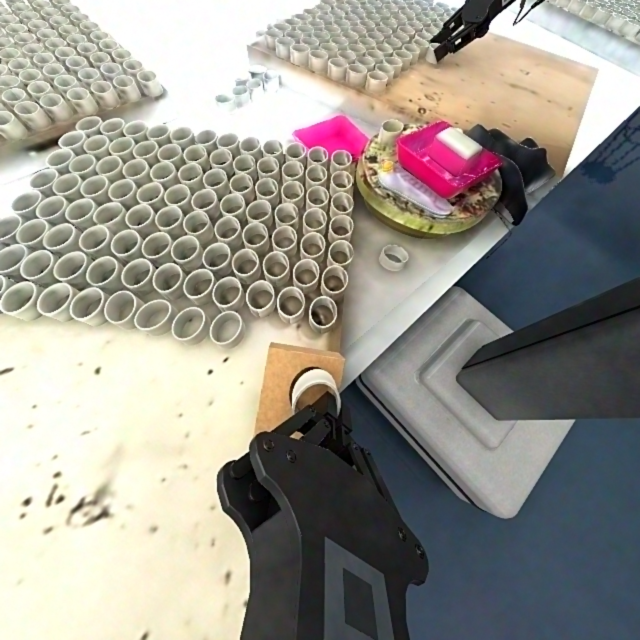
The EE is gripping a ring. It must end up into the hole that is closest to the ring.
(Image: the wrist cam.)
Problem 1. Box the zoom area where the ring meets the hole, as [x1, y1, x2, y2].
[250, 320, 360, 430]
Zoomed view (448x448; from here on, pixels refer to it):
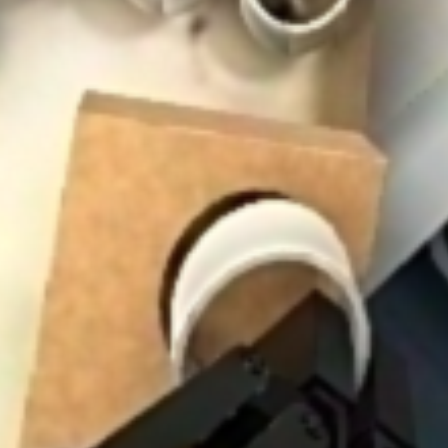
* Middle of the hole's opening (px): [245, 290]
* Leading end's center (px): [261, 300]
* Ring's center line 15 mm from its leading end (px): [269, 351]
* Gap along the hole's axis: 12.4 mm
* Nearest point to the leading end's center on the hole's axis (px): [252, 317]
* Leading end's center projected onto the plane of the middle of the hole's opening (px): [253, 275]
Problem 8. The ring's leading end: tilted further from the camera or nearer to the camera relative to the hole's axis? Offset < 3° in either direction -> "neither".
Nearer
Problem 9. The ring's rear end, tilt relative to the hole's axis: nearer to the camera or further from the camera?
Further
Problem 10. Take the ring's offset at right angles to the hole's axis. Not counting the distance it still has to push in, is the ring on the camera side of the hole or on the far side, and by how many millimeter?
On the camera side, 2.2 mm.
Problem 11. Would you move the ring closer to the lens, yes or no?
No
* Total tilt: 9°
